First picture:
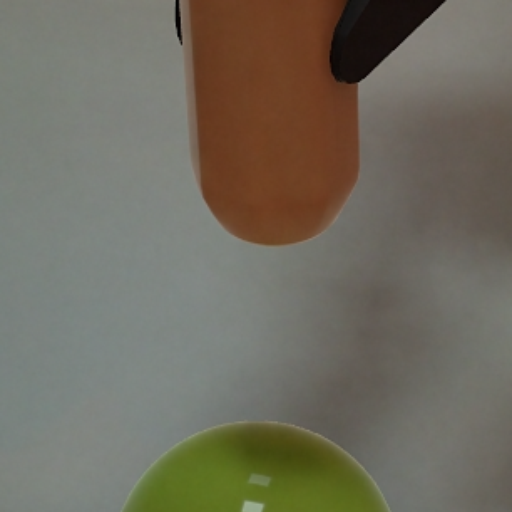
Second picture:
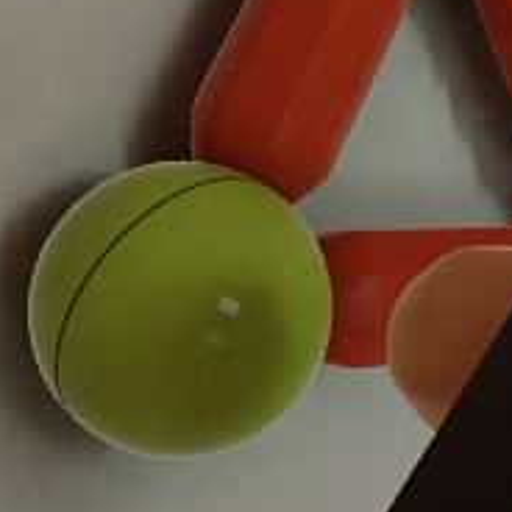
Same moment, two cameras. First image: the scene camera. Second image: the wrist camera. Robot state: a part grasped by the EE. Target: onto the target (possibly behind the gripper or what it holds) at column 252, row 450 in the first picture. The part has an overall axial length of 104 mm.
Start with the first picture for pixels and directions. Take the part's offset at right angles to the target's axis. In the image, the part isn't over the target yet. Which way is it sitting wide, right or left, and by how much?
Right, 4 mm

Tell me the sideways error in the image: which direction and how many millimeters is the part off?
Right, 4 mm
